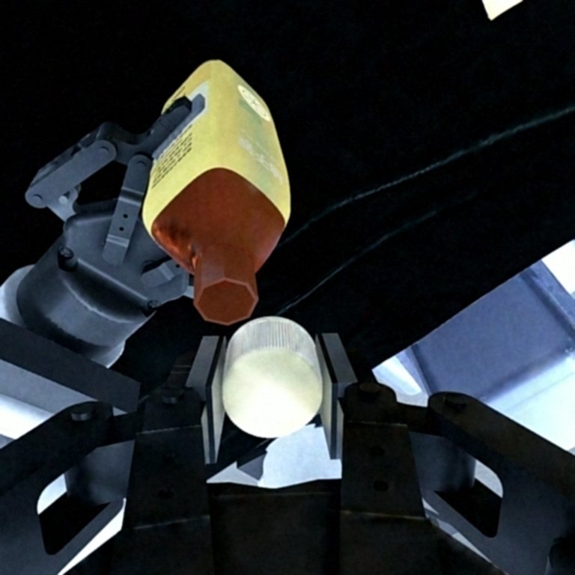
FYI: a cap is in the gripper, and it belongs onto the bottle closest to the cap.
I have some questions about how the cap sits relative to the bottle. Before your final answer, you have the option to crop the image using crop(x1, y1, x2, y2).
crop(120, 150, 410, 440)
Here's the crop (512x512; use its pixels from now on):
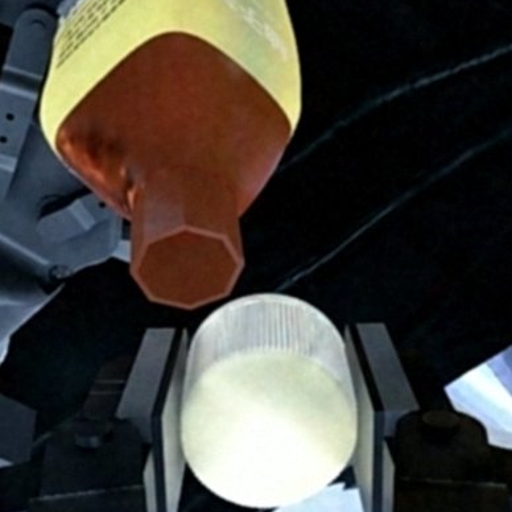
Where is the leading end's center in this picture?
(268, 367)
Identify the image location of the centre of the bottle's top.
(187, 269)
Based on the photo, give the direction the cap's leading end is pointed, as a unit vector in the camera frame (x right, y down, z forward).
[-0.04, -0.28, 0.96]
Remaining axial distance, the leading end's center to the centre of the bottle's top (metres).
0.030 m
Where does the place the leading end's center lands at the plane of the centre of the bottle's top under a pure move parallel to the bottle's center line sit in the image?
(253, 264)
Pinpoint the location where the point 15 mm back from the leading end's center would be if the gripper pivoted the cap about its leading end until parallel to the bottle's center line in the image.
(278, 430)
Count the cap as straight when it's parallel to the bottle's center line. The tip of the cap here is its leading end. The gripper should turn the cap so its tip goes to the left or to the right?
So the tip goes to the left.
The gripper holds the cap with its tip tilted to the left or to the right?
The tip is tilted to the right.
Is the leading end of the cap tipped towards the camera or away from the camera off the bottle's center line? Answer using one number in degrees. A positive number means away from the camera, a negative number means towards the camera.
24
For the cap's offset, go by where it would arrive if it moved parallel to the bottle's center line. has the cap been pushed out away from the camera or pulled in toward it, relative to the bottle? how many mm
pushed out away from the camera, 1 mm
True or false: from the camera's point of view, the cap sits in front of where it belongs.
False
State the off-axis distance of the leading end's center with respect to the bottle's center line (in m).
0.014
